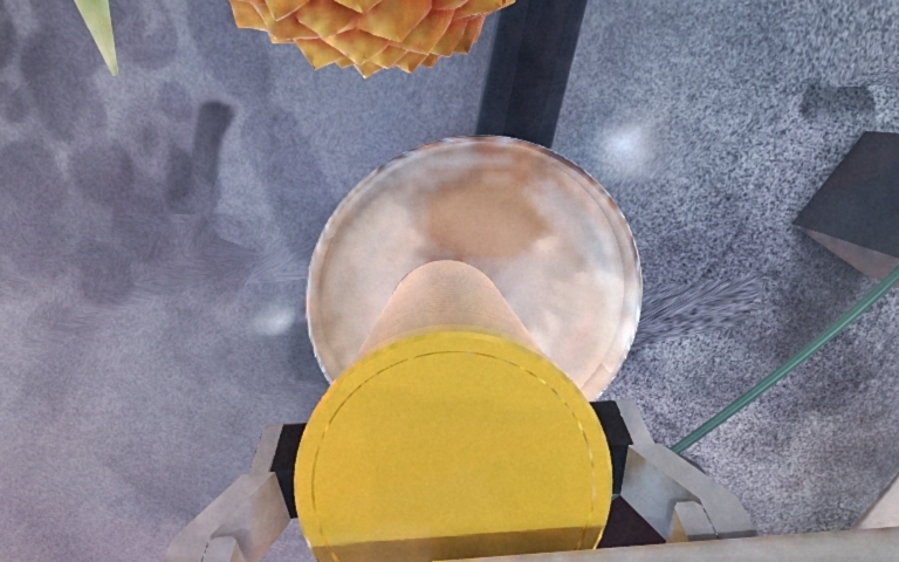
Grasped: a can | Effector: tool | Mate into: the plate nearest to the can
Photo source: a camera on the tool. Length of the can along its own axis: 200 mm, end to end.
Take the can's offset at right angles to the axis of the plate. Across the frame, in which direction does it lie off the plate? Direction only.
left
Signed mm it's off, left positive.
17 mm
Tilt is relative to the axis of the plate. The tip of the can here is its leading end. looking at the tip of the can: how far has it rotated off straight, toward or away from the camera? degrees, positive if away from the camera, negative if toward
+11°
